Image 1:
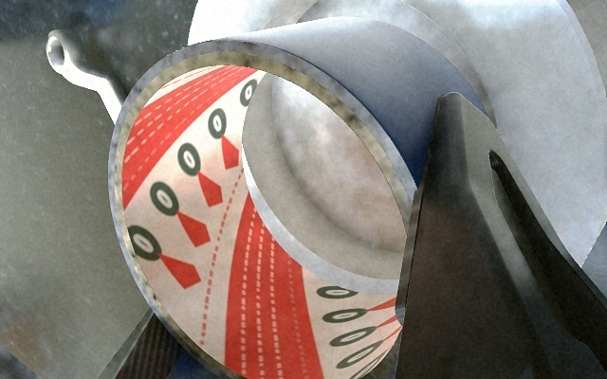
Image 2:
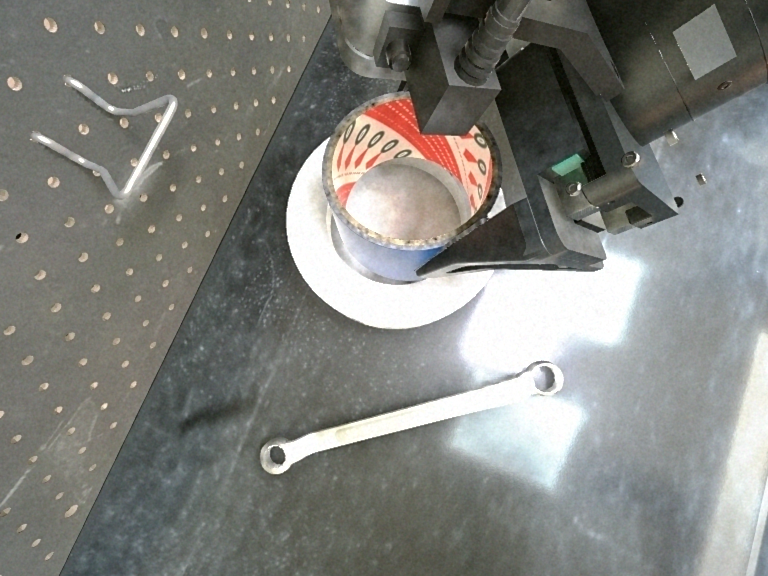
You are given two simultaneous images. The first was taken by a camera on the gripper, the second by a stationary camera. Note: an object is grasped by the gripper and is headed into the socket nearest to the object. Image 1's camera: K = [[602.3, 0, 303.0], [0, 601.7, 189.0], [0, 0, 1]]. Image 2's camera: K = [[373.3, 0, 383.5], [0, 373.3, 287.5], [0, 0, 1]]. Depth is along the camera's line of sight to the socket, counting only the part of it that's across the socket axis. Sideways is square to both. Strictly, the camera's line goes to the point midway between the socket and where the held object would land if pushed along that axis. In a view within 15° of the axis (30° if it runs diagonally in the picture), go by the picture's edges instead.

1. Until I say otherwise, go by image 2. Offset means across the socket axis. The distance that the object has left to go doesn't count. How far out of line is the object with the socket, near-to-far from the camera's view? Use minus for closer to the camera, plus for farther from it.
+1 mm
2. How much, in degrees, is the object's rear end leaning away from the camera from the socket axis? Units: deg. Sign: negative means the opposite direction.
6
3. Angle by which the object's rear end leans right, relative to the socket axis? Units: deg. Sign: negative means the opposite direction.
-2
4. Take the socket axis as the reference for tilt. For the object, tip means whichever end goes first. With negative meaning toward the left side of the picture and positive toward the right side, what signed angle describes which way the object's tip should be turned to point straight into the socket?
-2°
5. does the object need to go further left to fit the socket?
yes
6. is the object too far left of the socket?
no
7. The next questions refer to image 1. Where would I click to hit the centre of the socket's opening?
(351, 145)
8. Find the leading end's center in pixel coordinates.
(349, 173)
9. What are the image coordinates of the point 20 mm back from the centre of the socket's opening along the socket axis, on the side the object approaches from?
(310, 168)
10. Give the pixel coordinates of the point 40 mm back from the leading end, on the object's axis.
(268, 226)
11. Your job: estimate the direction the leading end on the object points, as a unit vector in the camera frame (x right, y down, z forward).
[0.52, -0.32, 0.79]
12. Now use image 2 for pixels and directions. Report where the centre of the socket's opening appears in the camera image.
(396, 215)
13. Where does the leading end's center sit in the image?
(407, 212)
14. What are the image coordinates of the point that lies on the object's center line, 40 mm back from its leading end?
(410, 175)
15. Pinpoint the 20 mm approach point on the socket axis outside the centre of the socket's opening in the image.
(397, 203)
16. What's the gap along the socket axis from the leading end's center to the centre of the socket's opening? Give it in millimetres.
5 mm
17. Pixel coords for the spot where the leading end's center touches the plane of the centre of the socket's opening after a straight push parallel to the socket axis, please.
(407, 215)
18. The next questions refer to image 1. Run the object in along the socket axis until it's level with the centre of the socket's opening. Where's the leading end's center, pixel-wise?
(359, 166)
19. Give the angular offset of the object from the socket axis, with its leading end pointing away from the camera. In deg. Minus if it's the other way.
6
